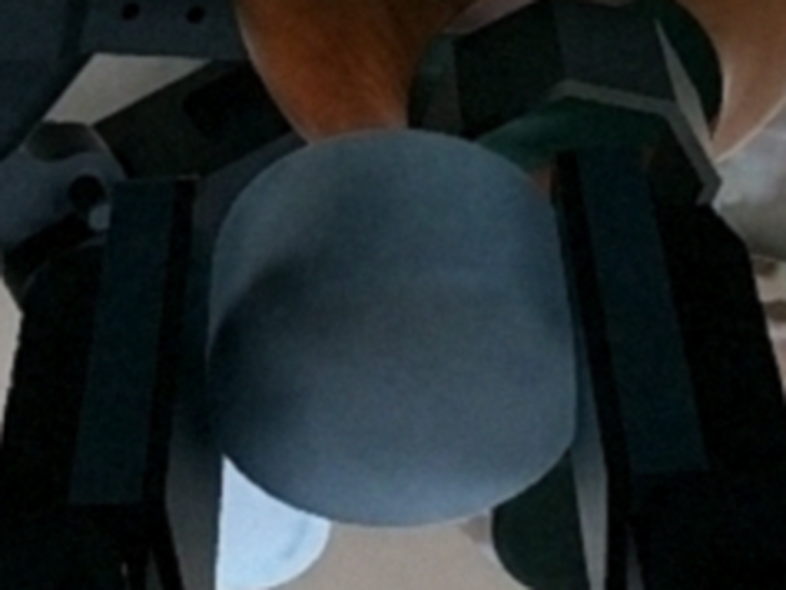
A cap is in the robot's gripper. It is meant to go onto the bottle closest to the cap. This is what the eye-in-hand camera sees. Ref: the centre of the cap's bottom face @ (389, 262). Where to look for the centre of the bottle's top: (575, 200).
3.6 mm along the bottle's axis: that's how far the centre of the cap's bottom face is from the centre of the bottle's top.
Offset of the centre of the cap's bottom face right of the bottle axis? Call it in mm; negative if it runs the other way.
-16.0

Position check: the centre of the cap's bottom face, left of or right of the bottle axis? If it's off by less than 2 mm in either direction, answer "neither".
Left

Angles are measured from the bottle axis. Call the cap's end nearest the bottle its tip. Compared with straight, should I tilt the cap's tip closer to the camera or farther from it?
Farther from the camera.

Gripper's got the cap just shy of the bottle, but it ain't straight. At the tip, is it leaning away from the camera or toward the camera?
Toward

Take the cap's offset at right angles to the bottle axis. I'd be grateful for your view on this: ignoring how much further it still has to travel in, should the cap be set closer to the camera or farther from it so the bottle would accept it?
closer

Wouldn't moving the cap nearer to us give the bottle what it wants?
Yes
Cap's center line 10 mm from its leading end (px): (392, 345)
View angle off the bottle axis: 38°
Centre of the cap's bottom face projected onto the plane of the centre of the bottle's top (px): (387, 236)
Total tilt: 3°
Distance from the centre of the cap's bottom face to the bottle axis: 16.0 mm
